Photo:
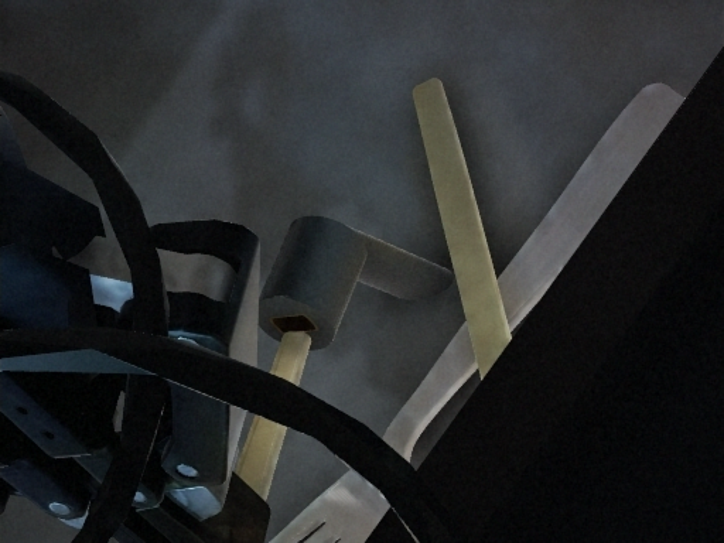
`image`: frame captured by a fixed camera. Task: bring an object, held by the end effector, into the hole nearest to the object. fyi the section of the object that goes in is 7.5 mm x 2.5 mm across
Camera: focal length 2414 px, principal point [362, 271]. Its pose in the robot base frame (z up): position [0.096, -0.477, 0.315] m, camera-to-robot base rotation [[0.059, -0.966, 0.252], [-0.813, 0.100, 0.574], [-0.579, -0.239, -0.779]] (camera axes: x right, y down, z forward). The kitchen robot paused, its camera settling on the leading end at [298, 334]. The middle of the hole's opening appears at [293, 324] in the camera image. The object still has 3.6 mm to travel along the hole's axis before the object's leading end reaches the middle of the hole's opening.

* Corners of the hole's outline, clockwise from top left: [270, 318], [305, 315], [317, 329], [282, 333]
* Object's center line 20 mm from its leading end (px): [276, 398]
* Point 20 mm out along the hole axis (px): [267, 388]
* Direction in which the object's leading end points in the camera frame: [0.25, -0.76, 0.61]
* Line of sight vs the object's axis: 54°
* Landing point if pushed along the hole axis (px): [303, 322]
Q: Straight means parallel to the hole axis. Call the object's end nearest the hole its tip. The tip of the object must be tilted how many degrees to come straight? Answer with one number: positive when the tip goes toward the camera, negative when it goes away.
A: +3°
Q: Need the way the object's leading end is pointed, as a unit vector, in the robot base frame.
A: [0.90, 0.07, -0.44]
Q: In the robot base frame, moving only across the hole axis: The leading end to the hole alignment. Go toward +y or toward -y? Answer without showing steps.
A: +y
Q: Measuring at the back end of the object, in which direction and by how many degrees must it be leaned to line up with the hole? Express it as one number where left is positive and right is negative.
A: +3°
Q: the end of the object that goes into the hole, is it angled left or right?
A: left
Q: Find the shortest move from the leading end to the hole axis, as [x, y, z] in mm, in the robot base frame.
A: [0.0, 3.0, -0.1]
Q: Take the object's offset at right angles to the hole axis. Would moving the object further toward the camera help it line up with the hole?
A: No
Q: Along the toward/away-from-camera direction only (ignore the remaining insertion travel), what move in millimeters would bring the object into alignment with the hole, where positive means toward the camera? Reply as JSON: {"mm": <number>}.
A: {"mm": -2.2}
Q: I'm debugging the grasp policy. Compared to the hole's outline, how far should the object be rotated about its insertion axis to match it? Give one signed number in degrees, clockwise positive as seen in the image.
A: -16°
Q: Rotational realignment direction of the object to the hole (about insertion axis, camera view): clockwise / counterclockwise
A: counterclockwise
